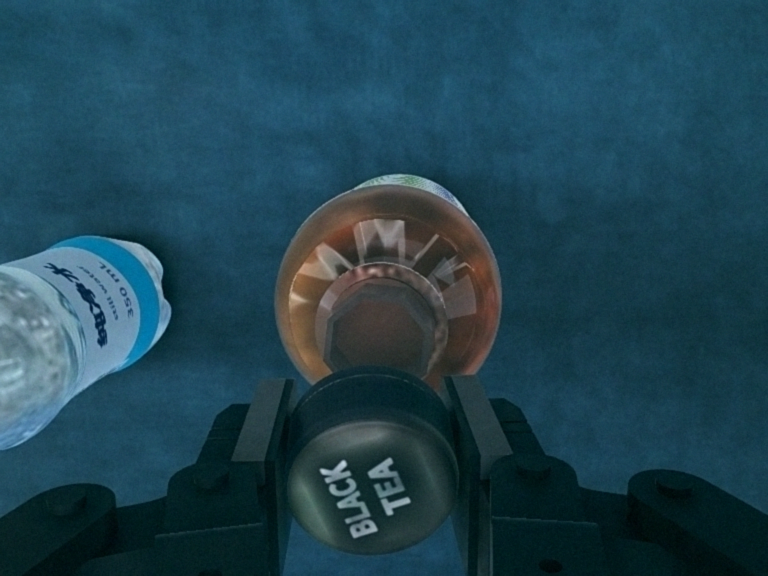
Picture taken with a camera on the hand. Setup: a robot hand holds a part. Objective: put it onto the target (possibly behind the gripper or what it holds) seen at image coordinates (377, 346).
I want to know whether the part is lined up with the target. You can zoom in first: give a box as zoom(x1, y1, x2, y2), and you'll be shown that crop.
zoom(140, 166, 550, 576)
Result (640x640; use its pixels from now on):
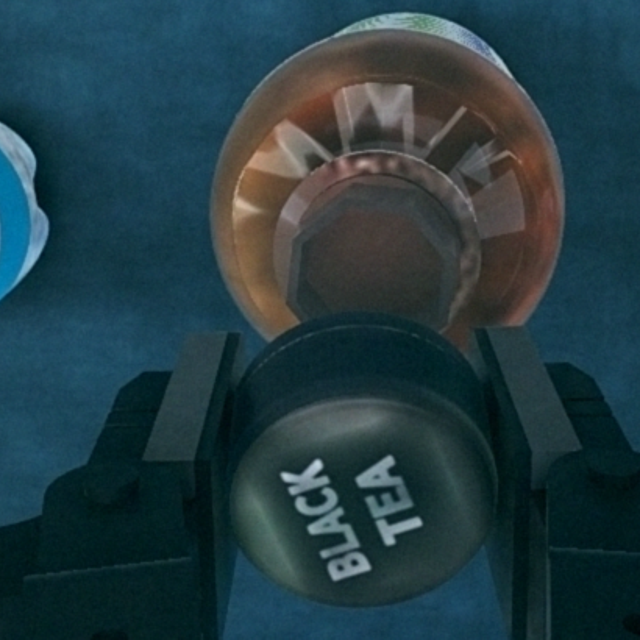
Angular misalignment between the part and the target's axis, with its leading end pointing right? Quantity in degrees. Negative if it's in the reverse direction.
-7
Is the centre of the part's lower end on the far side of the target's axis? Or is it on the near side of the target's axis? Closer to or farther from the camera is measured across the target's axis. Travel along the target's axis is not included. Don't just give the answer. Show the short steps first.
Leading end at (359, 420), target at (370, 282)
Gap along the axis ≈ 29.6 mm
Pushed straight on, it lands at (372, 347)
Its miss has a component of 63.1 px to the far side
Scale that way ≈ 6.89 px/mm
Offset = 63.1 / 6.89 = 9.2 mm
Final answer: Far side
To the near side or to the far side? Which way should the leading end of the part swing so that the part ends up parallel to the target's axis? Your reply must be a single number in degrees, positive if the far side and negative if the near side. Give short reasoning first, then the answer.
If it were straight, the part would be seen about 21° from end-on
It's seen about 34° from end-on
Its tail end leans 34 - 21 = 13° to the far side, so its leading end points to the near side
Final answer: 13
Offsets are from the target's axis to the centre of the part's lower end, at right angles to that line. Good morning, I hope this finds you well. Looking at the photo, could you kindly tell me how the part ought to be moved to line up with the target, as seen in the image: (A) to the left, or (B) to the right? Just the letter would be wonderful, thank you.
A
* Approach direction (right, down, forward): [0.05, -0.17, 0.98]
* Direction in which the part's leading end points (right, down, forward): [-0.04, -0.40, 0.91]
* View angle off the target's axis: 14°
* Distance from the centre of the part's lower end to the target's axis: 9.4 mm
